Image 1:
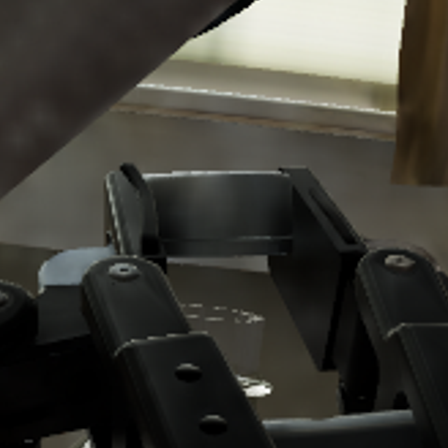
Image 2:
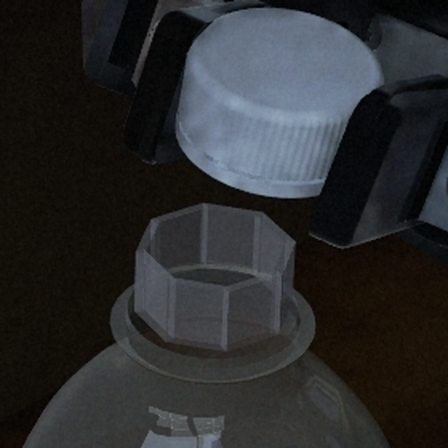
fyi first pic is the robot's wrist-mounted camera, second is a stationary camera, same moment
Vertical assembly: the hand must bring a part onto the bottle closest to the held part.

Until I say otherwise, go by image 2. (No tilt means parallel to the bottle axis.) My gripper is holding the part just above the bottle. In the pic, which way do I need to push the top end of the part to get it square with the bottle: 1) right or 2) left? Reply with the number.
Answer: 2

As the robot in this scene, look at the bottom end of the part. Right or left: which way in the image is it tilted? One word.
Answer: left

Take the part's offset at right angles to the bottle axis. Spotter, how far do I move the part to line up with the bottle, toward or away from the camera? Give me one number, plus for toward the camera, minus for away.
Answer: +10 mm

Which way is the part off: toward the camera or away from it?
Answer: Away from the camera, 10 mm.

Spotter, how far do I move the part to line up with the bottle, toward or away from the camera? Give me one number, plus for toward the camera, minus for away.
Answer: +10 mm

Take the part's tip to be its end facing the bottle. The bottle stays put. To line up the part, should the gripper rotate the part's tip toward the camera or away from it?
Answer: Rotate the tip 3.9° toward the camera.

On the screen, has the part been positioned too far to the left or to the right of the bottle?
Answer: It has been positioned too far to the right.
